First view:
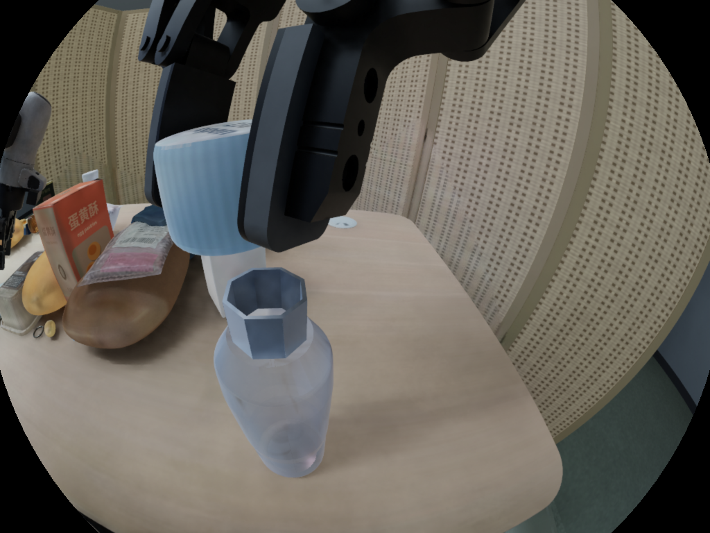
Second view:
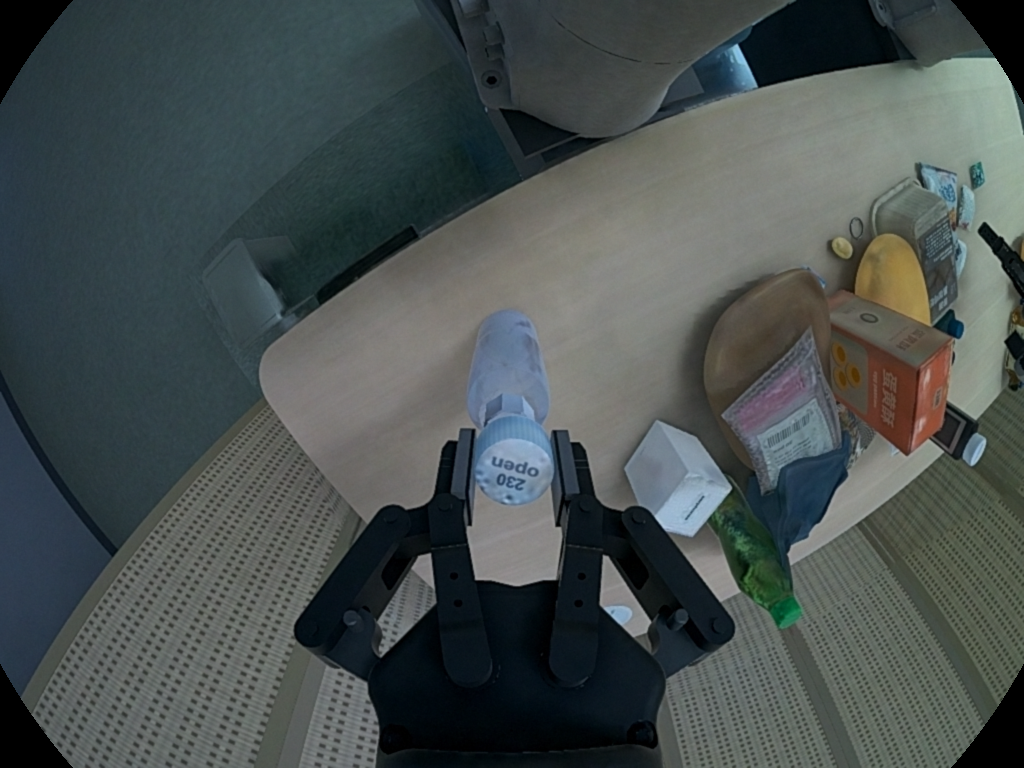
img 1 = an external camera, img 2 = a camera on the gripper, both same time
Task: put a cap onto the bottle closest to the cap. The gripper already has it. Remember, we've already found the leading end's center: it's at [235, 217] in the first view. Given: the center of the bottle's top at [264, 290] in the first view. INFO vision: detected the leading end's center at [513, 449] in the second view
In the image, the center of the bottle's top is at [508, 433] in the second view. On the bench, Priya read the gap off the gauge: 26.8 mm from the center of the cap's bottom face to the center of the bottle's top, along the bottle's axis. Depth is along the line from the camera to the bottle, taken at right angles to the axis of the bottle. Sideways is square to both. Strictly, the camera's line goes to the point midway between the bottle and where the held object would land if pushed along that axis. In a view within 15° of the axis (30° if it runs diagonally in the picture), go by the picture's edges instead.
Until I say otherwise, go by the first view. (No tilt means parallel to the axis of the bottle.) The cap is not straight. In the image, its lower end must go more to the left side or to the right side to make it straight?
left
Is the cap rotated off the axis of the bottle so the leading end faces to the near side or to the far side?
far side
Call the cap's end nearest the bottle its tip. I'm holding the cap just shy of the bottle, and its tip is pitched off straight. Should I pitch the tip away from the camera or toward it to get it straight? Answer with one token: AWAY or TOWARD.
TOWARD
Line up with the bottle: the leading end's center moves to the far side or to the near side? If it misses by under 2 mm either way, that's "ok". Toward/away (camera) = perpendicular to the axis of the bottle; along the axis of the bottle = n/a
far side
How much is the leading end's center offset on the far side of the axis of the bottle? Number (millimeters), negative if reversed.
-4.3
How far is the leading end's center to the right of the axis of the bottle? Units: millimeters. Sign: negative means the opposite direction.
-6.8
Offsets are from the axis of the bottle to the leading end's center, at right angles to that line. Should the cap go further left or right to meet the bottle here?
right
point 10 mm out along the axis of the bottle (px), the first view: [262, 263]
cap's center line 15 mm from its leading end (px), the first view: [227, 158]
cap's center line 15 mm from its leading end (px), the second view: [513, 465]
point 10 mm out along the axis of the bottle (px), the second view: [508, 443]
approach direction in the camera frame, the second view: [-0.01, -0.41, 0.91]
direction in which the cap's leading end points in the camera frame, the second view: [-0.02, -0.30, 0.95]
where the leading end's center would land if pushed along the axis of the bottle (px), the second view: [512, 419]
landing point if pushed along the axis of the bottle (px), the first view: [244, 301]
